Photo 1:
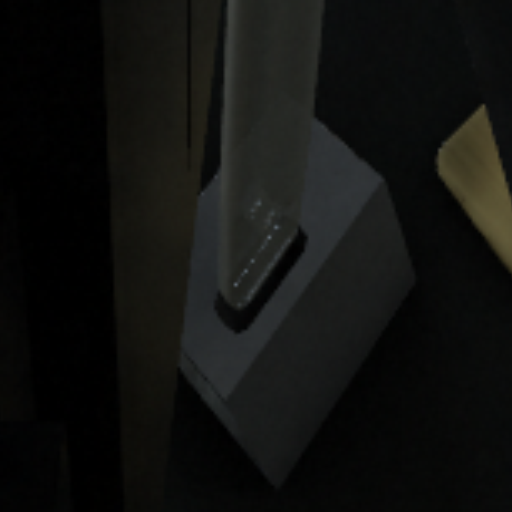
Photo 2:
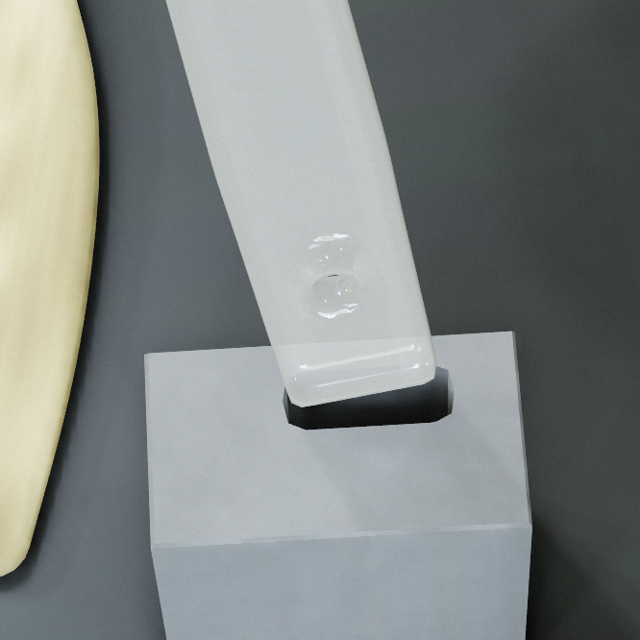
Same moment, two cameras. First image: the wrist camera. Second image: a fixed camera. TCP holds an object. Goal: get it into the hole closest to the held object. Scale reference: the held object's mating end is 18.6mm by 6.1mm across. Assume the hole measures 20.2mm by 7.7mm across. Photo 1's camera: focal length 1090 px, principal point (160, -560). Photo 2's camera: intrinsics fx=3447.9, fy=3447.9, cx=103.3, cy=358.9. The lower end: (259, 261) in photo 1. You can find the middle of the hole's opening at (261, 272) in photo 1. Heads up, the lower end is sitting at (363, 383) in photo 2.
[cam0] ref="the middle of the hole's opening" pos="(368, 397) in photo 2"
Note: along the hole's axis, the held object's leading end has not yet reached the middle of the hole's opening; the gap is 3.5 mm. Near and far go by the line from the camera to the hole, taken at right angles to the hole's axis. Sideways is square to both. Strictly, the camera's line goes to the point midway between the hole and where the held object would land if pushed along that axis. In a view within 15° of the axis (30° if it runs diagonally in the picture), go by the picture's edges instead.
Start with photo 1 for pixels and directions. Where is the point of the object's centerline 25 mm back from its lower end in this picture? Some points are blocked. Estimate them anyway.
(264, 198)
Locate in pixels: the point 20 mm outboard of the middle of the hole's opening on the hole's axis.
(236, 220)
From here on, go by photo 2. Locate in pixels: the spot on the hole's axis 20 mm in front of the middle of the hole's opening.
(365, 317)
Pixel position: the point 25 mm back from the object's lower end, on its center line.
(324, 247)
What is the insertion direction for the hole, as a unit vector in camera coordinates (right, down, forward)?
[0.08, 0.46, 0.88]
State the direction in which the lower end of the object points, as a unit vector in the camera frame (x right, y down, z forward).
[0.23, 0.61, 0.76]
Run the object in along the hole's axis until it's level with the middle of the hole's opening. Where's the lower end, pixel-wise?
(364, 396)
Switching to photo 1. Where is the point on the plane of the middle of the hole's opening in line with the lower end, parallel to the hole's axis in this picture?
(263, 270)
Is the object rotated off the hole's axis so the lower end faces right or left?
Left
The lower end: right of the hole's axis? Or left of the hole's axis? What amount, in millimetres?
Right, 0.5 mm
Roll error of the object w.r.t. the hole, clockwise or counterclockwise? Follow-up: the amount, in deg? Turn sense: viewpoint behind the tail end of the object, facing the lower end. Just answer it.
Counterclockwise, 4°
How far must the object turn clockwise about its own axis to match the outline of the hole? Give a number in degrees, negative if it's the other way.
4
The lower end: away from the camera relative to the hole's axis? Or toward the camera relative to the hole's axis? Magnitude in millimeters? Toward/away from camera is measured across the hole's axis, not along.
Away, 0.1 mm
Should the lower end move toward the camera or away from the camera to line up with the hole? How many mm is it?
Toward, 0.1 mm
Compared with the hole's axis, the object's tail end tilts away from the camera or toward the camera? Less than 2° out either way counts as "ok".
Toward
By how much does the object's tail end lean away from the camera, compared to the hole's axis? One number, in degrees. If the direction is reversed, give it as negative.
-8
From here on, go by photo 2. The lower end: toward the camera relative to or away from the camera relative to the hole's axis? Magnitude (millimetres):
Away, 0.1 mm
